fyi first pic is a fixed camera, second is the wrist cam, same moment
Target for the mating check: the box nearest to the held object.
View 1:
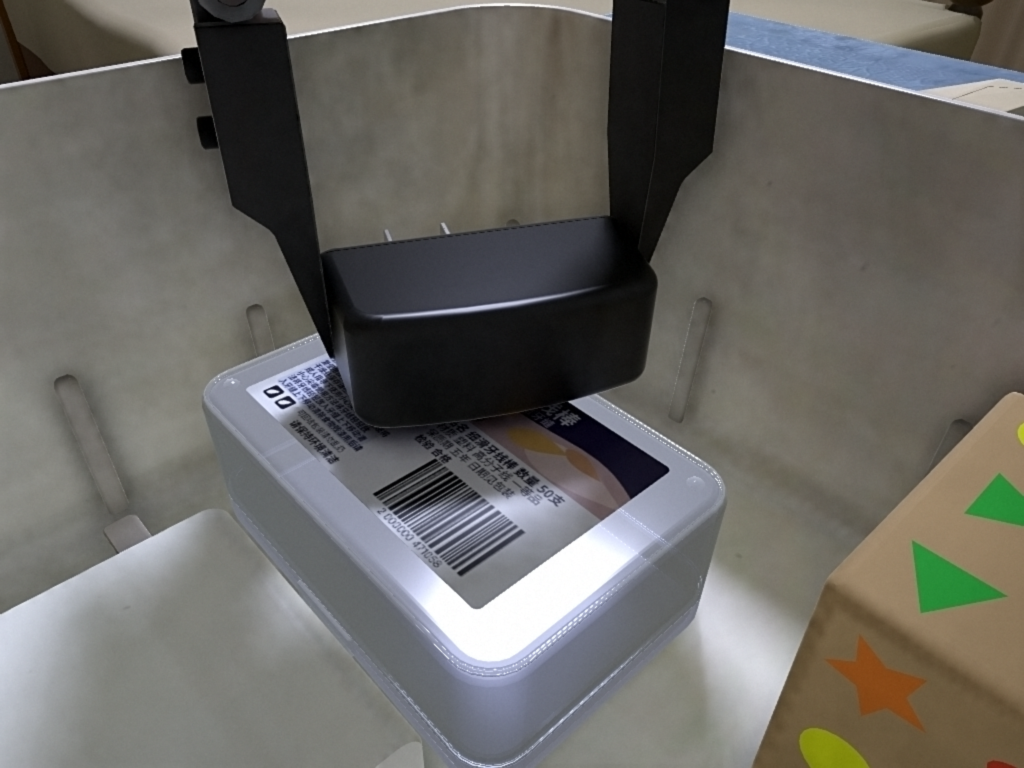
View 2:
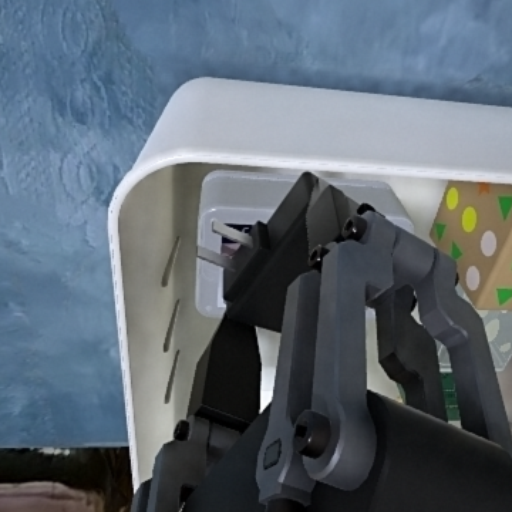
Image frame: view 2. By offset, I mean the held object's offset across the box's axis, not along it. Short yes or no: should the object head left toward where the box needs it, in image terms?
No
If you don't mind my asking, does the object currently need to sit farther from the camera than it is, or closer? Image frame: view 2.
farther
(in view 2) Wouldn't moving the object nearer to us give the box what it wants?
No
